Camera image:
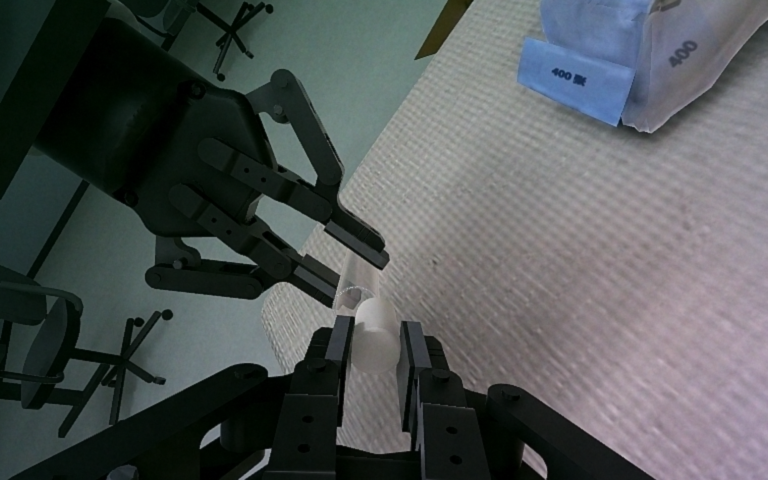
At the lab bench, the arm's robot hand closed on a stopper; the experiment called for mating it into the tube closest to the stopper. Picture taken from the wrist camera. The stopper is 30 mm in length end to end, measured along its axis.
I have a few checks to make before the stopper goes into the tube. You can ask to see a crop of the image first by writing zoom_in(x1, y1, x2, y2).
zoom_in(310, 260, 440, 390)
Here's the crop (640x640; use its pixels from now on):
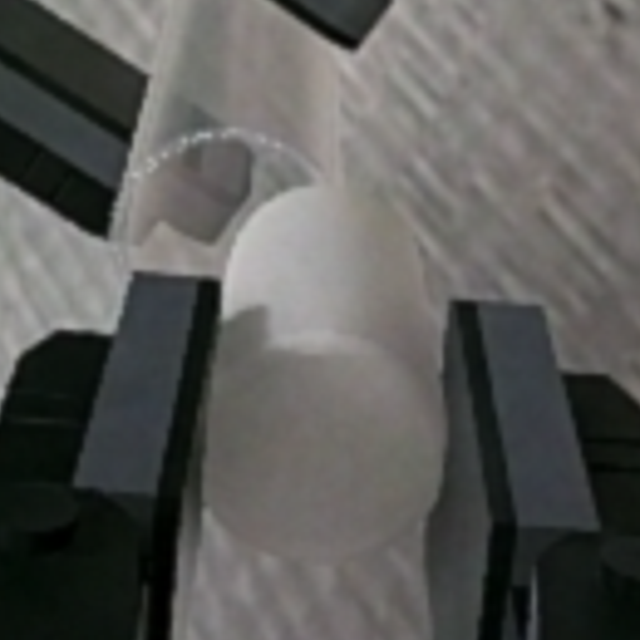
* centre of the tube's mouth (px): x=228, y=241
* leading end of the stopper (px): x=325, y=266
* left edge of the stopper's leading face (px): x=229, y=261
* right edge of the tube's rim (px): x=331, y=246
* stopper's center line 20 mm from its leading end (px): x=321, y=387
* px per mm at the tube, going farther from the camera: 11.1
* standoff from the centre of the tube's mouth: 1.2 mm
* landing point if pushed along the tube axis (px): x=325, y=261

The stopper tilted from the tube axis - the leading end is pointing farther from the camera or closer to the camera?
closer

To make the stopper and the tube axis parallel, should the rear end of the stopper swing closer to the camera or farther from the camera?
closer

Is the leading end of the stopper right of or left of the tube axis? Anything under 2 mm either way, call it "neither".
right
